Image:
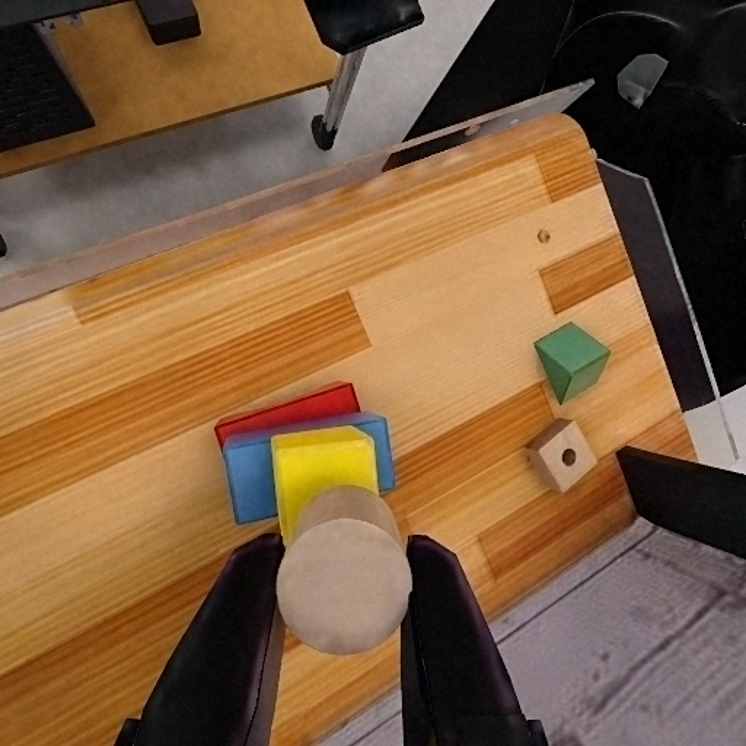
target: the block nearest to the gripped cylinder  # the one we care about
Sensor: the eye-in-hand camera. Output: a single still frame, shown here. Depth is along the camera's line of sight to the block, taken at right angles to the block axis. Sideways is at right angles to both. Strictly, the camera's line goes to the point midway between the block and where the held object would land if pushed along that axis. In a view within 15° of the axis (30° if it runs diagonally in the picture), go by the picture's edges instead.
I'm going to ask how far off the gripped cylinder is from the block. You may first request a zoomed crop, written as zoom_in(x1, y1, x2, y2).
zoom_in(150, 310, 460, 620)
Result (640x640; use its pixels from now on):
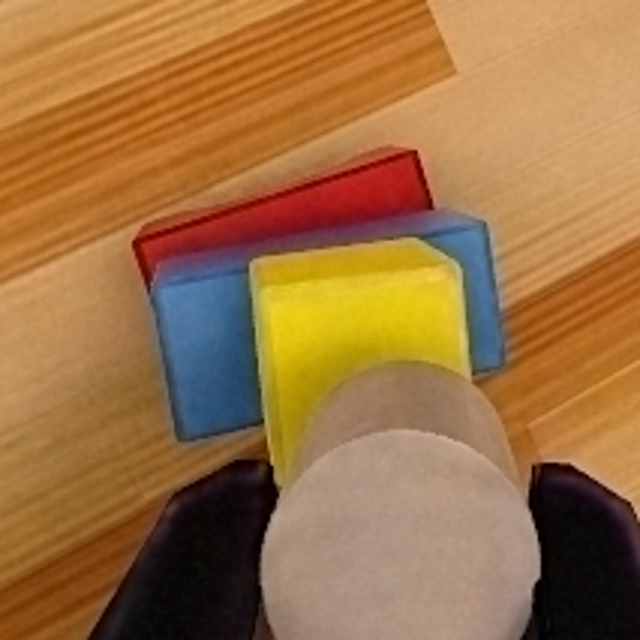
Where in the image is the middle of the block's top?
(372, 374)
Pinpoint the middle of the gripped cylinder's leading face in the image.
(404, 463)
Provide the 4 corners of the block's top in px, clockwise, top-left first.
(255, 291), (463, 262), (480, 451), (275, 492)
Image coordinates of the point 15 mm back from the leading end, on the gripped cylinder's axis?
(403, 510)
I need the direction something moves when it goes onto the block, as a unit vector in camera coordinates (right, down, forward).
[-0.27, -0.01, 0.96]
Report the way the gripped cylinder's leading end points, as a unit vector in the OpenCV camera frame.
[-0.05, 0.02, 1.00]
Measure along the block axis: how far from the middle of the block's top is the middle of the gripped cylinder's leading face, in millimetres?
10.6 mm
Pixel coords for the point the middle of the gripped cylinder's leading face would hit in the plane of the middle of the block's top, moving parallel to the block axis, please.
(389, 436)
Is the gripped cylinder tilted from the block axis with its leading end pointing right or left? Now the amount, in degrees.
10 degrees right
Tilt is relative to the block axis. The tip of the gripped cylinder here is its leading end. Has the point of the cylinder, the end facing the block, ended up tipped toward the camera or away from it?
Away from it
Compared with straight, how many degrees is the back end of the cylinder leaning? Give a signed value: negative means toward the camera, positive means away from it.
-8°
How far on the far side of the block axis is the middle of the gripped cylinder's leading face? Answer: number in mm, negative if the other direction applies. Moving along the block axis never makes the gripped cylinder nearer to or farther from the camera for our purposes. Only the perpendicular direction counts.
9.3
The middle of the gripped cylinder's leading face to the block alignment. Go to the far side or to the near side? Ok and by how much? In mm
9.3 mm to the near side
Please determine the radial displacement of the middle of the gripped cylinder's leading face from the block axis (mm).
9.6
